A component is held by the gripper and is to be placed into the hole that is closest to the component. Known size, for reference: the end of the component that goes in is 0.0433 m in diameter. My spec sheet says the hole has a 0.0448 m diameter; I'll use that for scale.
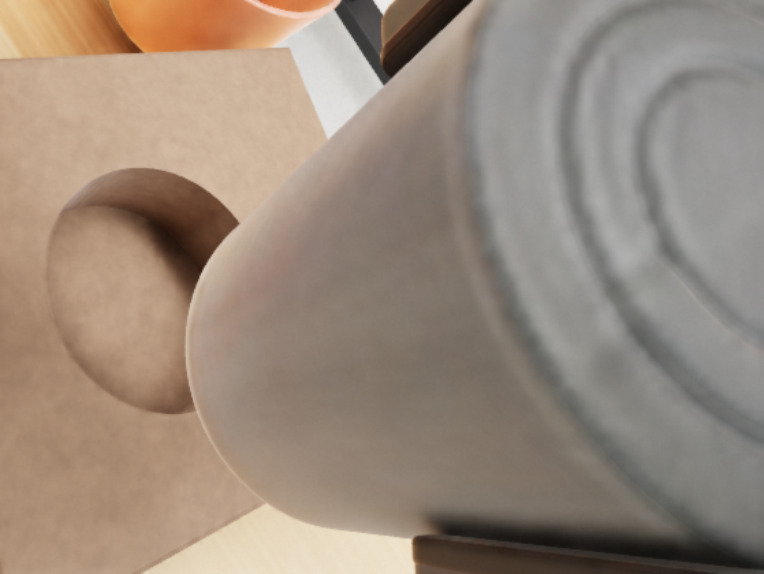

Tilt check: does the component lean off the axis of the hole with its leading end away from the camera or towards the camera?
away
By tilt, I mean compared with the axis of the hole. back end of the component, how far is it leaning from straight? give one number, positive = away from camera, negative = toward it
-17°
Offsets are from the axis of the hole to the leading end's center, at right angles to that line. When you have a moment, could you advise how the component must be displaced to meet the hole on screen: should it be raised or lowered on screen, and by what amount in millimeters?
Raised, 20.5 mm
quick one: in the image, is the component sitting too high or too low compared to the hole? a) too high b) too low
b
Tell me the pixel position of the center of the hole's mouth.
(165,283)
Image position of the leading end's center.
(342,351)
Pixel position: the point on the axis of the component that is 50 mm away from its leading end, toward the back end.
(627,251)
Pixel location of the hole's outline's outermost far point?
(254,247)
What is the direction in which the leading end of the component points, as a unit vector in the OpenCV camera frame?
[-0.32, 0.35, 0.88]
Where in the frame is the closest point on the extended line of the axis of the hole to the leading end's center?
(299,203)
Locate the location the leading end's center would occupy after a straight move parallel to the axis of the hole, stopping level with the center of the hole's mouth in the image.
(192,404)
